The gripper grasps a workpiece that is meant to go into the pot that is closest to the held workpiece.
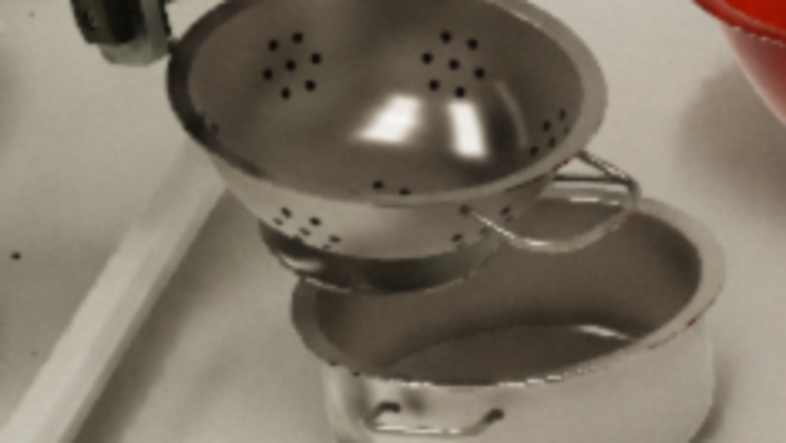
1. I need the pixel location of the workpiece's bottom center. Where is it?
[379, 226]

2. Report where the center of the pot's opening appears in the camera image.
[506, 280]

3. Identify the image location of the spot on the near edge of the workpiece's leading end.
[383, 297]

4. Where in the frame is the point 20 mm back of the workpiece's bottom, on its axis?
[383, 155]

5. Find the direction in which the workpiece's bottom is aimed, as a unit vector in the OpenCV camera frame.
[-0.04, 0.79, 0.61]

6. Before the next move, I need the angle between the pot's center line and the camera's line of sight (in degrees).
64

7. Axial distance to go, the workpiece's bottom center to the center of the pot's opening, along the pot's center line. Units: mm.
7.4 mm

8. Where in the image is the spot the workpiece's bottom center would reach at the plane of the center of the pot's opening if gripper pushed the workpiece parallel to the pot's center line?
[383, 254]

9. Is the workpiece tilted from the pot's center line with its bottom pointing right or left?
Left

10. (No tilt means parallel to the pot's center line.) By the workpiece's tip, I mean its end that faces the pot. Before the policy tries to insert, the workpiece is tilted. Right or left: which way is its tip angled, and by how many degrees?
Left, 9 degrees

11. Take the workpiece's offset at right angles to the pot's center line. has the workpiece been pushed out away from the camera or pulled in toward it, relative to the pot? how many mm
pushed out away from the camera, 22.4 mm

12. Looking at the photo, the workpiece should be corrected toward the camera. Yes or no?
Yes

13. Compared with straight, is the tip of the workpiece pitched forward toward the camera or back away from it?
The tip is pitched back away from the camera.

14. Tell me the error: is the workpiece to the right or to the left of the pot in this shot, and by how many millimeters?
To the left, 27.6 millimeters
